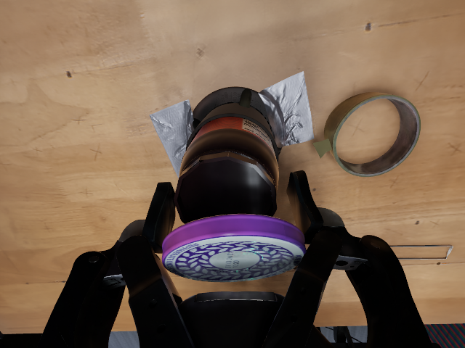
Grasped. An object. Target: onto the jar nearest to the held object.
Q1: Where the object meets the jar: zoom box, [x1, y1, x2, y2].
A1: [90, 60, 370, 340]
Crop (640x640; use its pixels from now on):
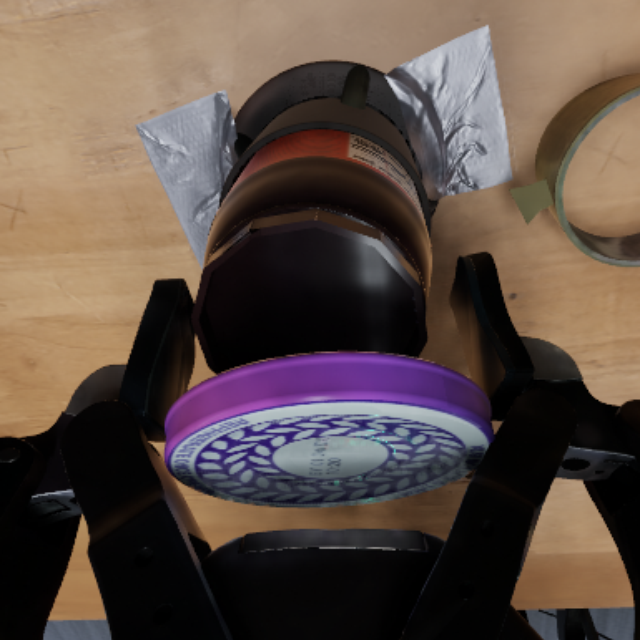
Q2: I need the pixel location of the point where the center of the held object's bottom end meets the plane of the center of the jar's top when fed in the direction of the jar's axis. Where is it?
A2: [334, 350]
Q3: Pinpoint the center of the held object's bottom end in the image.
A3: [329, 428]
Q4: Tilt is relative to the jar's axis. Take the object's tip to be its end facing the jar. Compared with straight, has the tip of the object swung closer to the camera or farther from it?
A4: closer
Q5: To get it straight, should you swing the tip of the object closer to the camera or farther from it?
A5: farther
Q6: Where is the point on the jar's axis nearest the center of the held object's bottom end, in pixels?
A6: [297, 404]
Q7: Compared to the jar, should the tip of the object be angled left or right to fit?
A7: Right.
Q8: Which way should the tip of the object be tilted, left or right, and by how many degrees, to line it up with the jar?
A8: Right, 7.8 degrees
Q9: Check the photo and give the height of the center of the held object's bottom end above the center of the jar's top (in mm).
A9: 27.5 mm
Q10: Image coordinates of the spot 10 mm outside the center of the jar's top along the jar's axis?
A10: [304, 353]
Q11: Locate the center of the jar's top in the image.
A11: [308, 329]
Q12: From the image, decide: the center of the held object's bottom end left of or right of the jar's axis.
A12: right
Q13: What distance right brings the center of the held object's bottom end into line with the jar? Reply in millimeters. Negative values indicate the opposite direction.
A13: -7.2
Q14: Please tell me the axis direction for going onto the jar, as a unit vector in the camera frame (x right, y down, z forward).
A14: [0.05, -0.44, 0.89]
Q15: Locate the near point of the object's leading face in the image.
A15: [354, 349]
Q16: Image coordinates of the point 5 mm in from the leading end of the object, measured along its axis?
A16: [330, 451]
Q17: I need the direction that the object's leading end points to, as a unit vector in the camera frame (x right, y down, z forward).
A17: [-0.05, -0.78, 0.63]
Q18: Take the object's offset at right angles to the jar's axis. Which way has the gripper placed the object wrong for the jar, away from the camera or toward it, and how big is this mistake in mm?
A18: Away from the camera, 5.7 mm.
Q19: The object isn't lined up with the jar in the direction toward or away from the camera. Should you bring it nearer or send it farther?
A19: Nearer
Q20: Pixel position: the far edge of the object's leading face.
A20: [312, 477]
